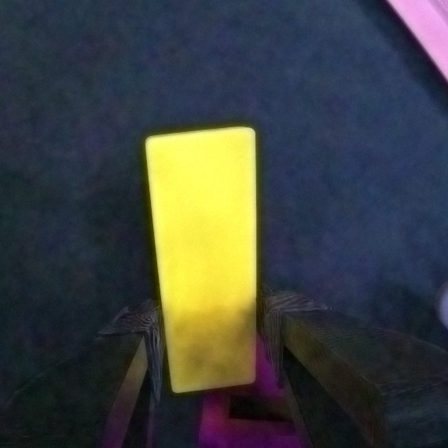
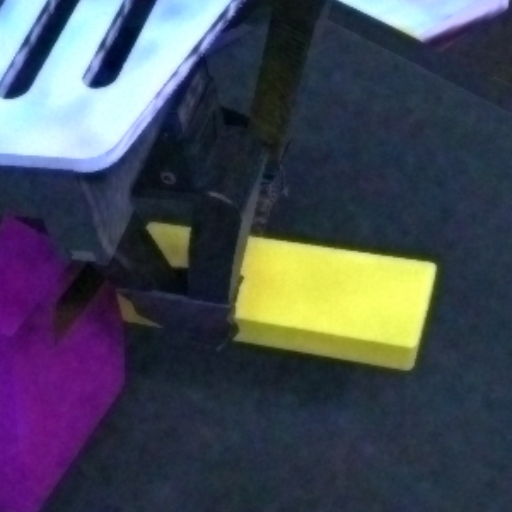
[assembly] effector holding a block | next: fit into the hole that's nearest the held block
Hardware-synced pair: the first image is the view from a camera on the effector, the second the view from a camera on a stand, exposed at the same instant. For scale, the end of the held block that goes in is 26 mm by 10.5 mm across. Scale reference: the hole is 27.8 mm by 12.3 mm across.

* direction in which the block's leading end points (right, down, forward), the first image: [0.06, 0.88, 0.48]

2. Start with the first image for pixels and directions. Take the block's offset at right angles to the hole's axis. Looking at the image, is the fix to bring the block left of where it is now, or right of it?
The fix is to bring it right.

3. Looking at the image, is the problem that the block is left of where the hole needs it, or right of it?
It's left of it.
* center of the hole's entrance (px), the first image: (275, 408)
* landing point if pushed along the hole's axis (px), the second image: (119, 266)
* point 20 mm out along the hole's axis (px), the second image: (157, 311)

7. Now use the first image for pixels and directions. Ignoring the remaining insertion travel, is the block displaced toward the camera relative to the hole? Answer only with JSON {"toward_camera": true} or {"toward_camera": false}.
{"toward_camera": false}

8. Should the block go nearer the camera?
Yes

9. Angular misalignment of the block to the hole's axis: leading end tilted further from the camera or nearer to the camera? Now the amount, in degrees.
5.4 degrees further

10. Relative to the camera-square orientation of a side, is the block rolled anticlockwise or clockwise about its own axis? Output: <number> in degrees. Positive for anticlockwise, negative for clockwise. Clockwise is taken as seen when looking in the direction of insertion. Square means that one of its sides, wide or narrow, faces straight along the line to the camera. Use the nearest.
6.0
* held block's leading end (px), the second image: (133, 270)
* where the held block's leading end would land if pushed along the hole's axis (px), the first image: (211, 390)

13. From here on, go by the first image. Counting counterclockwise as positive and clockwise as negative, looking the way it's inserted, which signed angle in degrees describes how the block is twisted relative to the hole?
12.5°
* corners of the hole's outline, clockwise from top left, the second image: (107, 237), (108, 275), (58, 343), (55, 304)
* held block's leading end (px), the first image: (212, 380)
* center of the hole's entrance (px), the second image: (83, 289)
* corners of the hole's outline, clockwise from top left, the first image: (230, 394), (318, 399), (322, 423), (228, 418)
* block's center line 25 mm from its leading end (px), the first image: (207, 311)
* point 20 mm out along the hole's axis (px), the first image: (282, 351)
